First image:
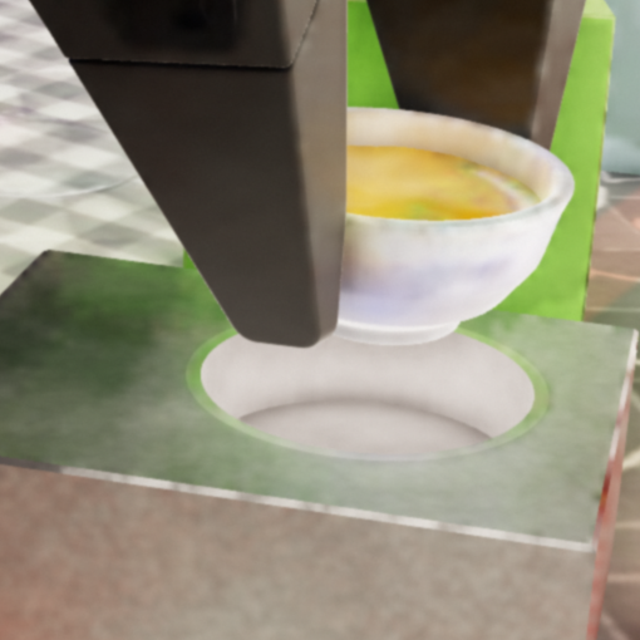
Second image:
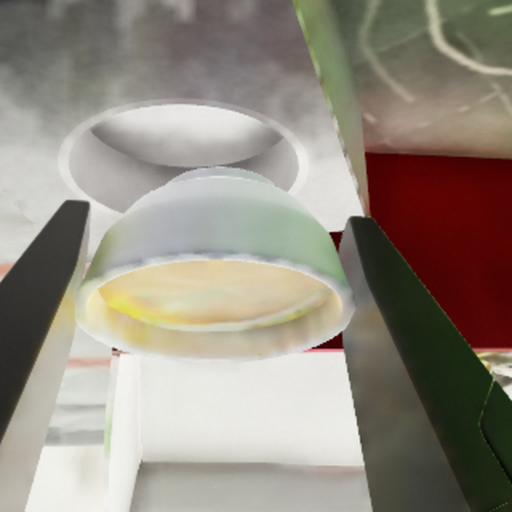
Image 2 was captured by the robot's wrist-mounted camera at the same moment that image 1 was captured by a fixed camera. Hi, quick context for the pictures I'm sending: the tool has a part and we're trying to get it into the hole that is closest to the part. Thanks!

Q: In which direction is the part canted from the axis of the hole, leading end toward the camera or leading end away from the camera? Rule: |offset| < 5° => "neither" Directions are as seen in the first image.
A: neither
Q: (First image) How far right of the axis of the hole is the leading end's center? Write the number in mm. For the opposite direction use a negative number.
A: 0.8
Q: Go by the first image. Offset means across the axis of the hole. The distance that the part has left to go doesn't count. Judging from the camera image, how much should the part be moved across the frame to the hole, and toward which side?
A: 0.8 mm toward the left
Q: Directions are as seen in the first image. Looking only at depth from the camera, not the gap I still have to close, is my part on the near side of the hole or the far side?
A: It's on the far side.
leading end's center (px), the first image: (379, 313)
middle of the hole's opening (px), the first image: (368, 379)
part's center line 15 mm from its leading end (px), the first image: (391, 193)
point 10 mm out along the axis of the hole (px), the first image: (374, 299)
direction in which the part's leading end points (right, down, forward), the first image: [-0.09, 0.94, 0.34]
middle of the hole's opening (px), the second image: (184, 169)
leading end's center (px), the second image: (220, 195)
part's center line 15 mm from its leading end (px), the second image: (216, 288)
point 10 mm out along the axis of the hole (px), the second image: (180, 226)
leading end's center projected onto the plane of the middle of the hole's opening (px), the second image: (221, 163)
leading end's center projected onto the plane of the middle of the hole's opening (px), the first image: (376, 358)
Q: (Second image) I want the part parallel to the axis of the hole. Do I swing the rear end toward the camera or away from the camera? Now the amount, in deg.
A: toward, 0.9°
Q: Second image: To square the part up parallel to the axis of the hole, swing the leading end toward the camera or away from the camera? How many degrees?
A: away, 0.9°
